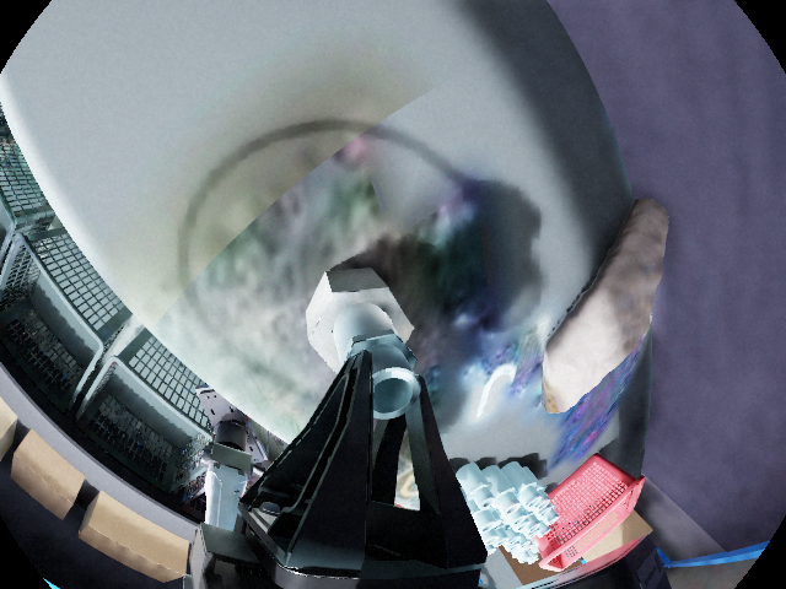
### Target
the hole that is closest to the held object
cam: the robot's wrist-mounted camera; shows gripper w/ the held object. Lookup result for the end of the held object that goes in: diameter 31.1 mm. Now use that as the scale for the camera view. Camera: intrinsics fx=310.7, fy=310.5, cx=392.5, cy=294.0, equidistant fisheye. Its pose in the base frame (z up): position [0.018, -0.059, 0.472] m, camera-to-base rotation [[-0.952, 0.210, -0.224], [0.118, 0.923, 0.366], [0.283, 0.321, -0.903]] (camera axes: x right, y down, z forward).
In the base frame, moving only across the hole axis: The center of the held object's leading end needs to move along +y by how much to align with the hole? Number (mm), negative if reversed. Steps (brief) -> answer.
Move right ≈ -0.7 mm, along [-0.98, -0.22, 0.00]
Move farther from the camera ≈ 4.7 mm, along [-0.22, 0.98, 0.00]
y: -0.7 × -0.22 + 4.7 × 0.98 = 4.8 mm
So: 4.8
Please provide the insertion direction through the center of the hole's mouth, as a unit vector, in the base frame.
[0.00, 0.00, -1.00]
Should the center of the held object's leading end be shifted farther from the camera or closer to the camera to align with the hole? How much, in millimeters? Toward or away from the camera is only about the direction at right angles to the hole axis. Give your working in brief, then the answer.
Leading end at (361, 328), hole at (363, 335)
Gap along the axis ≈ 1.1 mm
Pushed straight in, it lands at (360, 328)
Its miss has a component of 7.5 px closer to the camera
Scale that way ≈ 1.58 px/mm
Offset = 7.5 / 1.58 = 4.7 mm
So: Farther, 4.7 mm
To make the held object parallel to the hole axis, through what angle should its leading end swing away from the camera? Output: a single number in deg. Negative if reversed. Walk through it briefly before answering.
Leading end at (361, 328)
50 mm back along its center line: (383, 380)
If it were straight, that would be at (385, 379)
The difference has a component of 0.2 px farther from the camera
At about 1.9 px/mm, that's 0.2 / 1.9 = 0.1 mm
Its rear end leans asin(0.1 / 50) = 0° that way
So: 0
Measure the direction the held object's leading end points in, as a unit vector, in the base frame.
[-0.01, -0.01, -1.00]
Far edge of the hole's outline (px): (374, 359)
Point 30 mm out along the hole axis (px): (375, 362)
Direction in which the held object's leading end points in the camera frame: [-0.27, -0.33, 0.90]
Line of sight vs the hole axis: 29 deg
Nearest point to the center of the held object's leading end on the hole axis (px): (363, 336)
